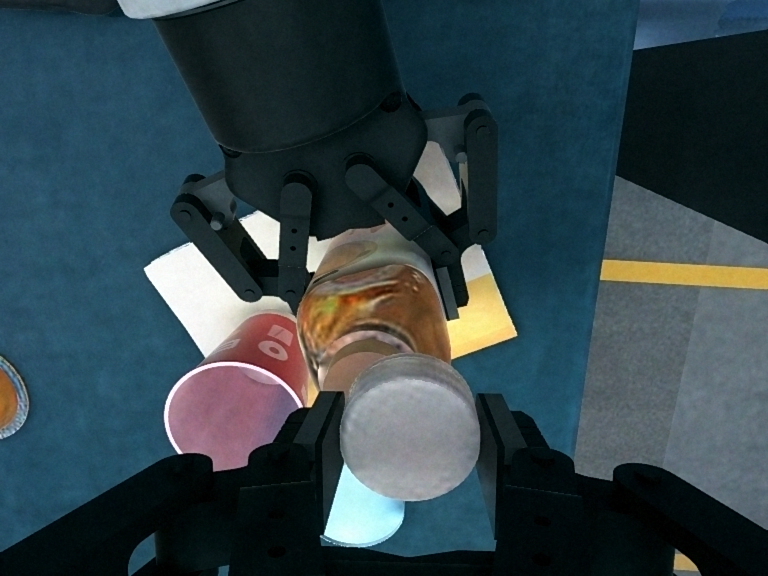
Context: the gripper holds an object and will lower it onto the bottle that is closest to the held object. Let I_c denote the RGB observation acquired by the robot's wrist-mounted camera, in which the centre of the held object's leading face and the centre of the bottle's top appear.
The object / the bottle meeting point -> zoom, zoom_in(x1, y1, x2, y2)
zoom_in(270, 250, 570, 550)
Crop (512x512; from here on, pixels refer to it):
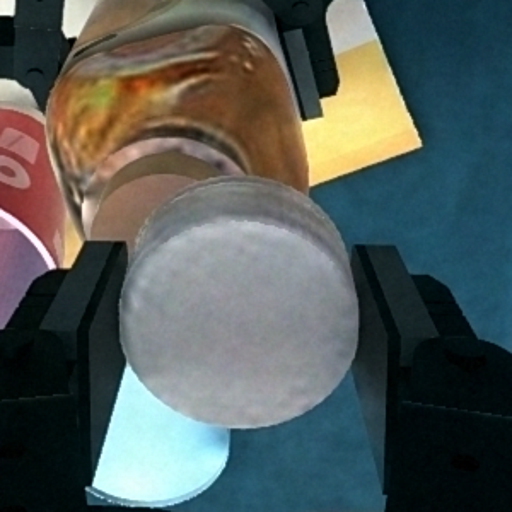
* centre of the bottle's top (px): (167, 244)
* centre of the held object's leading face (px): (238, 275)
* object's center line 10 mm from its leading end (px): (238, 306)
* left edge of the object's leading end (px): (129, 265)
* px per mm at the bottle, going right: 4.9
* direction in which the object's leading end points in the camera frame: [0.05, -0.29, 0.96]
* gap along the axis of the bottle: 24 mm
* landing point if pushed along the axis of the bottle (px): (239, 205)
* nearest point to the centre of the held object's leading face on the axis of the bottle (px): (156, 318)
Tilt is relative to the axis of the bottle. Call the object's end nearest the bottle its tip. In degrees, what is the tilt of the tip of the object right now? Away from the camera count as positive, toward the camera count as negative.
+4°
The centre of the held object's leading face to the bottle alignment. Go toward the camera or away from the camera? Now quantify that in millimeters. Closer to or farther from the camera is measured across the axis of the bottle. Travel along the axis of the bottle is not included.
away, 11 mm
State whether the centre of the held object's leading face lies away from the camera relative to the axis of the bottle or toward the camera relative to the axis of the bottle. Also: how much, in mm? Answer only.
toward, 11 mm
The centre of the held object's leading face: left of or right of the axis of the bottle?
right
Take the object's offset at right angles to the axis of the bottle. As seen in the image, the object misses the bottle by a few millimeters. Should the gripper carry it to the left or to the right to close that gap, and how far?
To the left, 14 mm
